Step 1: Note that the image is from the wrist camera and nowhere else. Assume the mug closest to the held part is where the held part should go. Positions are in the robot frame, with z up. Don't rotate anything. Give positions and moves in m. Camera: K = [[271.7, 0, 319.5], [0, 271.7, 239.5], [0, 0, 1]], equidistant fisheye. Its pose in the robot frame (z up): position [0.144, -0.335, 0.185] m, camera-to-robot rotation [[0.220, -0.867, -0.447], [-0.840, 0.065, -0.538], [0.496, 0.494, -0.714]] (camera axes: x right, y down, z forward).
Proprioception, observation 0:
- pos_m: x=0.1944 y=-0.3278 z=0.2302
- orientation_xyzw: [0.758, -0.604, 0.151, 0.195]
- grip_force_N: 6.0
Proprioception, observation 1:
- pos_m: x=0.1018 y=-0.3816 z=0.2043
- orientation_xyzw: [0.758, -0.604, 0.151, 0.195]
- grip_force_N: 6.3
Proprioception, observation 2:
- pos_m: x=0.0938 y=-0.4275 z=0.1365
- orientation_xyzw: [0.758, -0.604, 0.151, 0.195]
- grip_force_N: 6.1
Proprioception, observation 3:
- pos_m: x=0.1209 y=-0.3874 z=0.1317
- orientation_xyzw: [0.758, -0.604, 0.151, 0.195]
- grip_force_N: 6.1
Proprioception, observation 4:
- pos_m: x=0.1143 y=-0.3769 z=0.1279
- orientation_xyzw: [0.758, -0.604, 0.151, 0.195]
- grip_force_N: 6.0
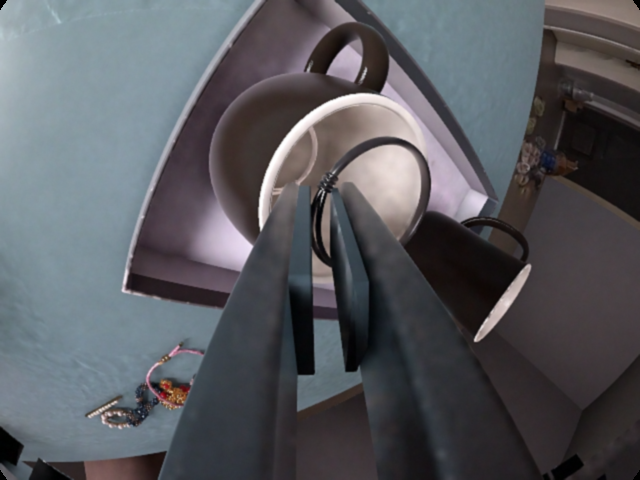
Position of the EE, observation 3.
x=0.1209 y=-0.3874 z=0.1317

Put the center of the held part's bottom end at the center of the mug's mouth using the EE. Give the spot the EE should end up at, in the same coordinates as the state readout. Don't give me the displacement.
x=0.1134 y=-0.3800 z=0.1188
